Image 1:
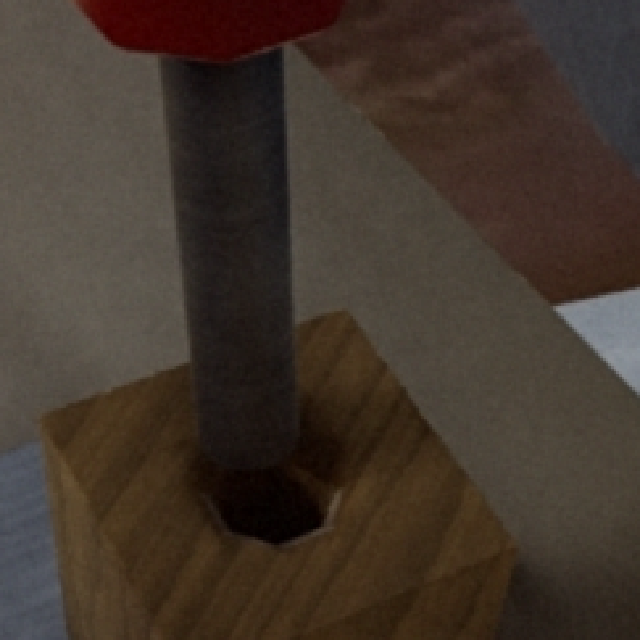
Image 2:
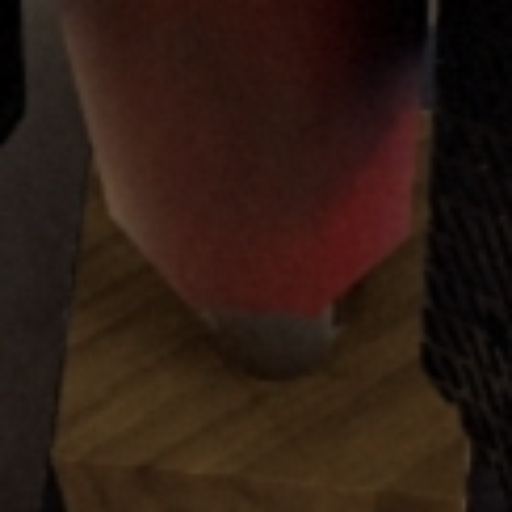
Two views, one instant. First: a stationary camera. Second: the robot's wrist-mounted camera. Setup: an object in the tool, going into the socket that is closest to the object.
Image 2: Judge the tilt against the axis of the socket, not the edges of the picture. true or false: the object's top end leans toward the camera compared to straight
true
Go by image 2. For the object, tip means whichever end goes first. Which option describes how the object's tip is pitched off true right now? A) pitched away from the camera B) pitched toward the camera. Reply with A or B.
A
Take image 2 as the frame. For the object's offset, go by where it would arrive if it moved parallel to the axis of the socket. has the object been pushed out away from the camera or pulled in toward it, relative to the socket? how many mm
pulled in toward the camera, 4 mm
